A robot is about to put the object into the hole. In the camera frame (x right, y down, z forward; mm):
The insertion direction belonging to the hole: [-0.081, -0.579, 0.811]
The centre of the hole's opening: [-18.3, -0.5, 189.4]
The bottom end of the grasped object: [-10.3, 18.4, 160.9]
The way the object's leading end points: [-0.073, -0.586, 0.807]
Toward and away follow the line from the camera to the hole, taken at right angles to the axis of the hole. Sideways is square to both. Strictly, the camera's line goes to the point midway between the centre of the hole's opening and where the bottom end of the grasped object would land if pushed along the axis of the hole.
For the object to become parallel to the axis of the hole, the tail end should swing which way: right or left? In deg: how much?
0°
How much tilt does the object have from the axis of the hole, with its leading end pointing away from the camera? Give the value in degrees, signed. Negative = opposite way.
-1
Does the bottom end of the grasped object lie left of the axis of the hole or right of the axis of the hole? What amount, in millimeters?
5.1 mm right
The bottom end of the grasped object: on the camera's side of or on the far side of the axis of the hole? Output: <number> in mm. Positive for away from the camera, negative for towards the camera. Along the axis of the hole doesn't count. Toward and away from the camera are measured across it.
-1.3
